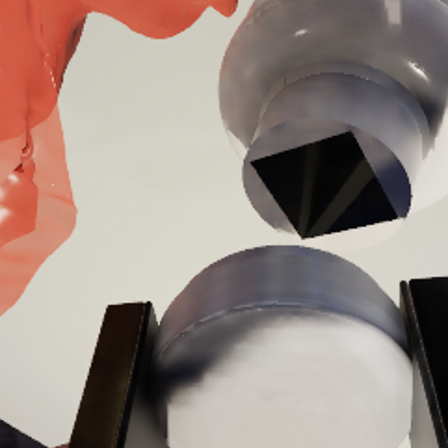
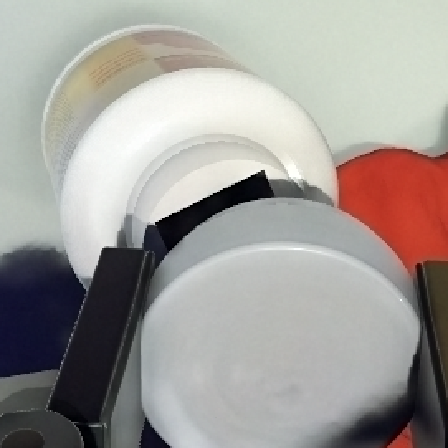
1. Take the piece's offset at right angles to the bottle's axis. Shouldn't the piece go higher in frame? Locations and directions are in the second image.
No

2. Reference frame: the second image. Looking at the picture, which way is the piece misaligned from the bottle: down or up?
Up

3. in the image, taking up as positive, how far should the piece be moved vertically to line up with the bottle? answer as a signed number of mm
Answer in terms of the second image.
-2 mm

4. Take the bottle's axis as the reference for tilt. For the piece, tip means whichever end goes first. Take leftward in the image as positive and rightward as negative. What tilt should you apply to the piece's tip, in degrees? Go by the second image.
16.5°

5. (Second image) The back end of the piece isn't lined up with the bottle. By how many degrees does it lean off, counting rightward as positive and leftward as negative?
-16.5°

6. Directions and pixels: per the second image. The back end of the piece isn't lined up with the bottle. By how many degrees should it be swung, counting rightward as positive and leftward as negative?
+16.5°

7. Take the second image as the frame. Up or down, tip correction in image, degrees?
Down 10.4°

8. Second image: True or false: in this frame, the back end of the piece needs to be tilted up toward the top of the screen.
True

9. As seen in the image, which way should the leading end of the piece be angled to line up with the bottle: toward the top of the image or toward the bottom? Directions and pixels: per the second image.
bottom
